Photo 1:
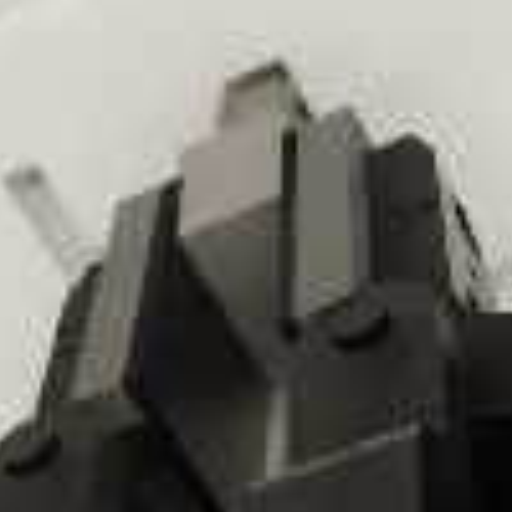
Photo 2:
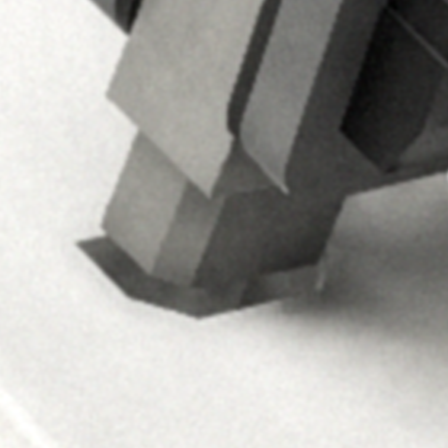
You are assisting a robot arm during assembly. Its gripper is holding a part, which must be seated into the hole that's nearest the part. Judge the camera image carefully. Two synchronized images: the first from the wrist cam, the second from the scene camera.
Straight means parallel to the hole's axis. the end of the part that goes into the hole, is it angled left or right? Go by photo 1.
left
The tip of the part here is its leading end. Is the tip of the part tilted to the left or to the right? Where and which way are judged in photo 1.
The tip is tilted to the left.
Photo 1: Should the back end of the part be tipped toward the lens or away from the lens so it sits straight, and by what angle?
Toward the lens, 4.1°
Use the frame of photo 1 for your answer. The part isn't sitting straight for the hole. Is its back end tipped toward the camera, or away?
Away
